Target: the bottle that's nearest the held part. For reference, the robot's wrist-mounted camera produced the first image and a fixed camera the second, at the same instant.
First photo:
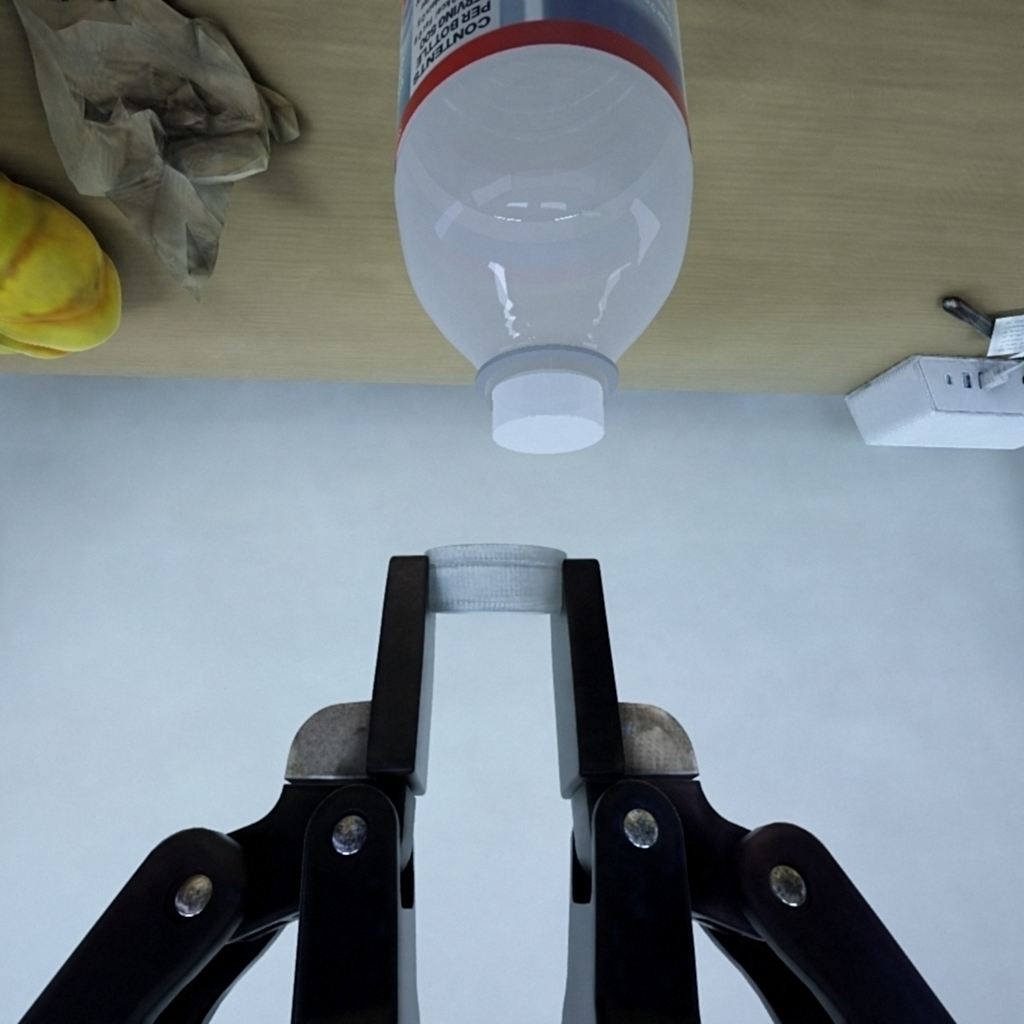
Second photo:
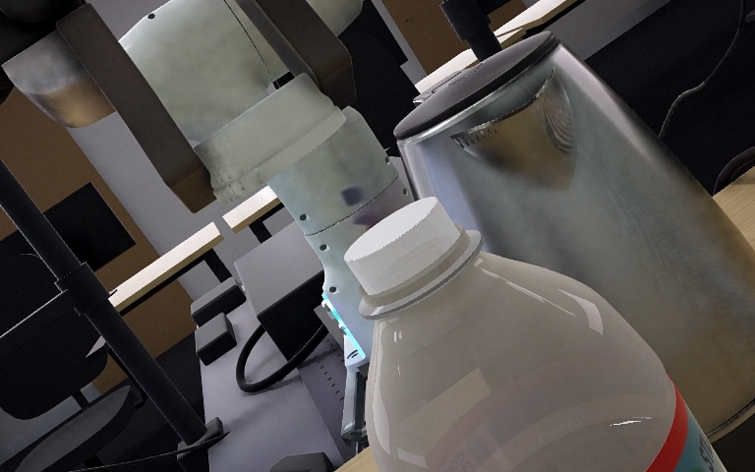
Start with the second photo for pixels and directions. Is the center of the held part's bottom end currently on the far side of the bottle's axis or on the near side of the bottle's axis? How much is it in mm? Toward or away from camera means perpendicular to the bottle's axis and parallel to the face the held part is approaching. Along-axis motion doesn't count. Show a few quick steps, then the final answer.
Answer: The second photo: leading end at (284, 161), bottle at (389, 227)
The first photo: leading end at (495, 554), bottle at (547, 436)
Let g be the gap along the axis, d the offset away from the second photo's camera, and s the offset to the right in the second photo
s ≈ -9.8 mm
In the second photo it looks 21.1 mm out along the axis: 0.98 g + 0.2 d + 0.01 s = 21.1
In the first photo it looks 22.6 mm out along the axis: 0.94 g - 0.34 d + 0.08 s = 22.6
Solving: g = 22.8 mm, d = -5.7 mm
So: 5.7 mm to the near side
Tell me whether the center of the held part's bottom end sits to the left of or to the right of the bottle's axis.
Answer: Left
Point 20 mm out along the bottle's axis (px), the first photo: (550, 535)
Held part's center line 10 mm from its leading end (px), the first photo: (495, 605)
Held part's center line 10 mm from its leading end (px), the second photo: (253, 117)
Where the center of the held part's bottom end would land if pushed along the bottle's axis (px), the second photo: (351, 260)
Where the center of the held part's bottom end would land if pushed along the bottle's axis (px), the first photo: (495, 444)
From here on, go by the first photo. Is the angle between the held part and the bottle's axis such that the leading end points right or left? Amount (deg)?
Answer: 1° right
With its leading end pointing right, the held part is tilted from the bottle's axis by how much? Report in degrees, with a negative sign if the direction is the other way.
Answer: +1
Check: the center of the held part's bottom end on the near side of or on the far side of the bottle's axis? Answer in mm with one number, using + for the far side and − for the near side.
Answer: +3.9
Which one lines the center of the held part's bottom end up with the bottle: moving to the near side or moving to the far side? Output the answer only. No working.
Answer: Near side
